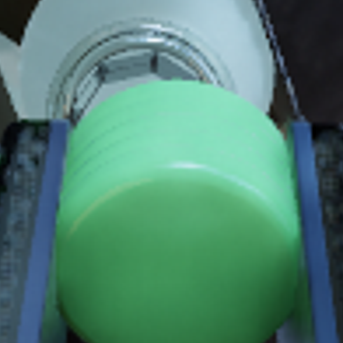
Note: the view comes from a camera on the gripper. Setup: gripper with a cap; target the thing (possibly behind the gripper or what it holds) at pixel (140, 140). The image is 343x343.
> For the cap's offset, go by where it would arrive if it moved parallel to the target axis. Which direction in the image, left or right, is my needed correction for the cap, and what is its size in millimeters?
Left, 4 mm
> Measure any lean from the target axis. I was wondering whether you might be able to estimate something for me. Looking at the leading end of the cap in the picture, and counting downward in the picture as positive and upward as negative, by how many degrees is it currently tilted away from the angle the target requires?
-20.2°
